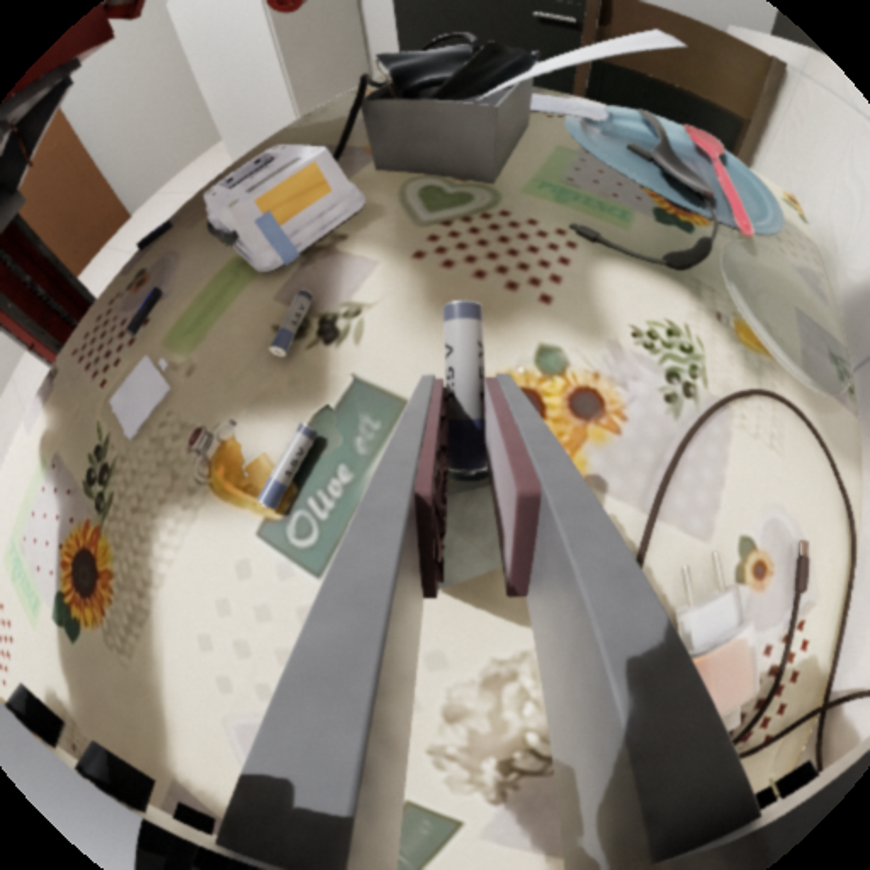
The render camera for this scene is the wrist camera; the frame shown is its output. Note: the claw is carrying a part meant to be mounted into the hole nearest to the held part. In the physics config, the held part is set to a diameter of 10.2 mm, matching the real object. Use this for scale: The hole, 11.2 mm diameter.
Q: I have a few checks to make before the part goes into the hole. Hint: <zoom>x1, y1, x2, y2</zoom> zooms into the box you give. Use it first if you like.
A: <zoom>360, 260, 600, 500</zoom>
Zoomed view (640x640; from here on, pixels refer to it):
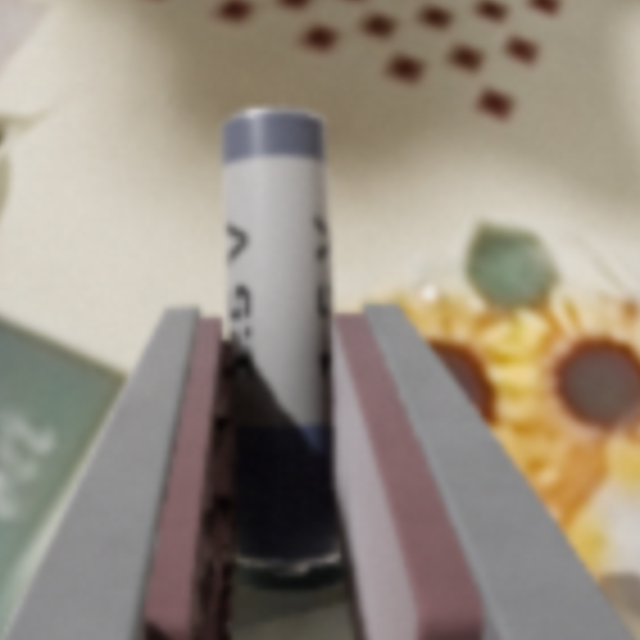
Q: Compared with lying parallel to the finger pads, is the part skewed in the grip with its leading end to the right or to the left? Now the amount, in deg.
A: 0.5 degrees right
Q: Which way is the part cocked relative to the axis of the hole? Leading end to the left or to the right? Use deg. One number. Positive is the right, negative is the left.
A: 0.6
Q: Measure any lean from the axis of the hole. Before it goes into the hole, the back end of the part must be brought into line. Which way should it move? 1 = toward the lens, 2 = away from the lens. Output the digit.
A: 1
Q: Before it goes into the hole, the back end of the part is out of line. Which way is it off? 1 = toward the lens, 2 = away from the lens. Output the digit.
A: 2
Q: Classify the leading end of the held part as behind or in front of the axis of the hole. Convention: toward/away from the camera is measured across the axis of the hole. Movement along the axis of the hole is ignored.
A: In front
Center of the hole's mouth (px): [290, 574]
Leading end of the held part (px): [288, 572]
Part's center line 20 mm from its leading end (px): [282, 364]
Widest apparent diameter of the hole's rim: 112 px
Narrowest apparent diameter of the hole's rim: 33 px
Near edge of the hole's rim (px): [290, 591]
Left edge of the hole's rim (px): [234, 574]
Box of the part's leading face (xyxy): [235, 564, 340, 581]
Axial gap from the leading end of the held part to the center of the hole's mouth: 1.2 mm
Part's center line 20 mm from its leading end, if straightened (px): [284, 364]
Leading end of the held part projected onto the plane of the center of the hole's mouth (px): [288, 584]
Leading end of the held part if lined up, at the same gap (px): [290, 562]
